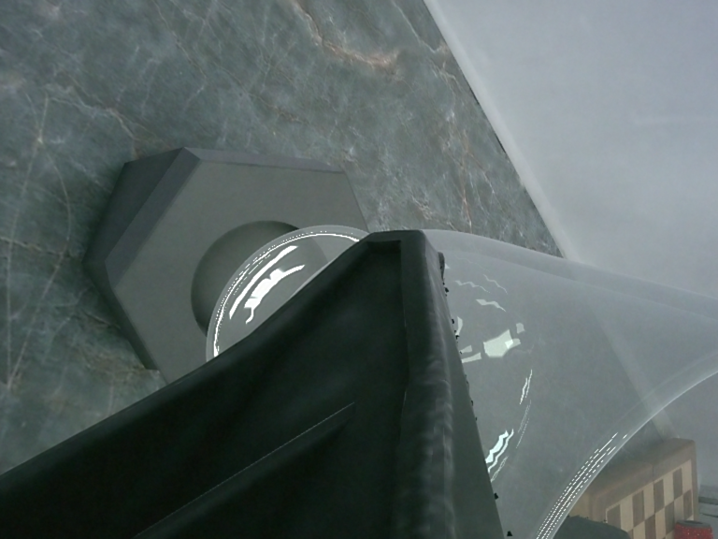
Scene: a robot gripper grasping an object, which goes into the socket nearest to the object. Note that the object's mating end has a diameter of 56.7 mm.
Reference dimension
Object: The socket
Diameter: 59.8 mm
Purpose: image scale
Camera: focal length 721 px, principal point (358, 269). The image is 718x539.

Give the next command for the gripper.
Tilt the object's tail end 3° to the left and 4° toward the bottom of the picture, pivoting on its leading end. Move the object 17.6 mm to the right and 27.5 mm toward the bottom of the picture. Then slide it straight in.
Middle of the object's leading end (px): (319, 339)
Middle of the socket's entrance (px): (263, 291)
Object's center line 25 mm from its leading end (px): (364, 372)
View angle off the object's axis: 28°
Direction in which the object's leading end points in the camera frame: [-0.43, -0.19, 0.88]
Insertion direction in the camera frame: [-0.37, -0.26, 0.89]
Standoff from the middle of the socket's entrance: 123.7 mm
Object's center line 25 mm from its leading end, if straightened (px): (358, 380)
